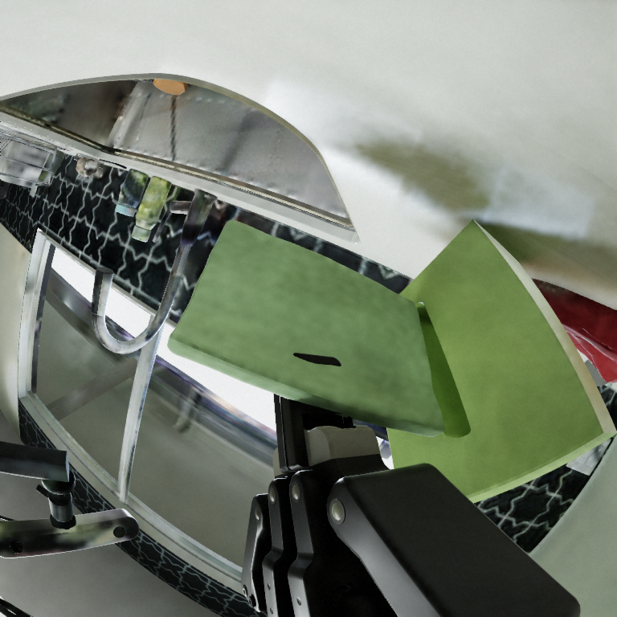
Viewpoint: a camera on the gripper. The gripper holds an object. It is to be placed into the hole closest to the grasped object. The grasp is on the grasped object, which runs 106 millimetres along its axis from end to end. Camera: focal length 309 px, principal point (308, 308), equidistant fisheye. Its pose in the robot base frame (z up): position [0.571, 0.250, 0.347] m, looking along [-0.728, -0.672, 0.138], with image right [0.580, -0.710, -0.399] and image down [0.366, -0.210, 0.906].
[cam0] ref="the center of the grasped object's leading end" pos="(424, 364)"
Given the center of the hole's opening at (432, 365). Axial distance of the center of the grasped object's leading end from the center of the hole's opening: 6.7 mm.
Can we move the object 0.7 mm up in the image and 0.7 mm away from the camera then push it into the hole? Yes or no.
No. Tilt the object's tail end 2° down in the image and 8° towards the camera, pivoting on its leading end. Then make that move, and slide it straight in.
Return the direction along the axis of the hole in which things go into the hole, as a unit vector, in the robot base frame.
[0.33, -0.94, 0.00]
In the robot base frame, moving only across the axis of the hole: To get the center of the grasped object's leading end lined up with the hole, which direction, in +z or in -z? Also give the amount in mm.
-z, 0.6 mm
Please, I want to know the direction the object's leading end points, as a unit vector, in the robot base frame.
[0.46, -0.89, 0.01]
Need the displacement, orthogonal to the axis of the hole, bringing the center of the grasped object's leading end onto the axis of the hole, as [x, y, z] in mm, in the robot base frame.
[-0.8, -0.3, -0.6]
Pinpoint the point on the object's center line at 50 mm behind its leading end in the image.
(331, 327)
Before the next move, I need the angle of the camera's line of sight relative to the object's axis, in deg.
51°
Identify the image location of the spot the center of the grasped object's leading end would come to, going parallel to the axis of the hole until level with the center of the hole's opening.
(433, 367)
